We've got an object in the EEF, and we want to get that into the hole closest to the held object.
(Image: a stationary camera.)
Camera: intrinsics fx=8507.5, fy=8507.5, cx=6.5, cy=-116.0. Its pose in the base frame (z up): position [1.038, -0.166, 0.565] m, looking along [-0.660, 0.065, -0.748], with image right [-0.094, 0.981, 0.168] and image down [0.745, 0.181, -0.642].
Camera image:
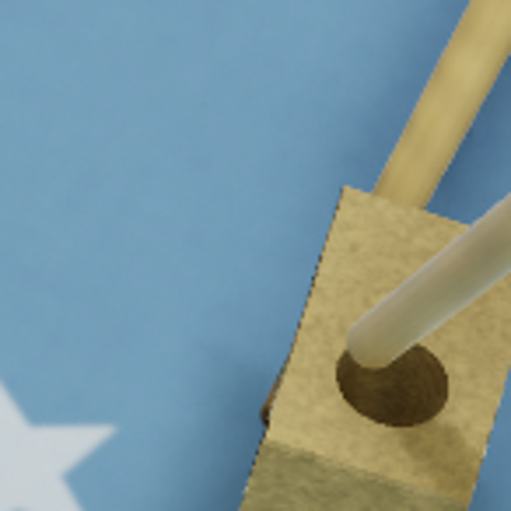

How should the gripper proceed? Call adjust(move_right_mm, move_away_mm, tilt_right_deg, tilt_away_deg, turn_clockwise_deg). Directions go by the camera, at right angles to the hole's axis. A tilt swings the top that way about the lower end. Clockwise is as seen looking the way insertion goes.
adjust(2.6, 1.0, -13, 19, 0)
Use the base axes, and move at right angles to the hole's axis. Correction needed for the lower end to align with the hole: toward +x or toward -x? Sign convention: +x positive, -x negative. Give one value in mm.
-0.5
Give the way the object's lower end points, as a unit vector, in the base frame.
[-0.36, -0.15, -0.92]
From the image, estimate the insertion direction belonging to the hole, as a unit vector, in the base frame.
[0.00, 0.00, -1.00]
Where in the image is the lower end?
(369, 345)
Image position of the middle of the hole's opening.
(392, 380)
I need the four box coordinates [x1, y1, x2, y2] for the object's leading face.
[344, 319, 395, 370]
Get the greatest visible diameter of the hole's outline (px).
116
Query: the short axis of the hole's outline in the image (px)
89
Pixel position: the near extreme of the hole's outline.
(378, 423)
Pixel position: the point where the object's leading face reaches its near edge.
(359, 368)
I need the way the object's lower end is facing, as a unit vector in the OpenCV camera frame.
[-0.27, 0.30, 0.92]
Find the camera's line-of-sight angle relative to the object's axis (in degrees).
23
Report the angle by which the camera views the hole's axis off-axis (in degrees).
39
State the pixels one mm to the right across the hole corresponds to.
12.6
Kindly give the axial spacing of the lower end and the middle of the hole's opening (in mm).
4.5
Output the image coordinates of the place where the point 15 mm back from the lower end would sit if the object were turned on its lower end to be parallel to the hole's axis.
(408, 228)
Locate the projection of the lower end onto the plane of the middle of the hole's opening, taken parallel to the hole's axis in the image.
(358, 379)
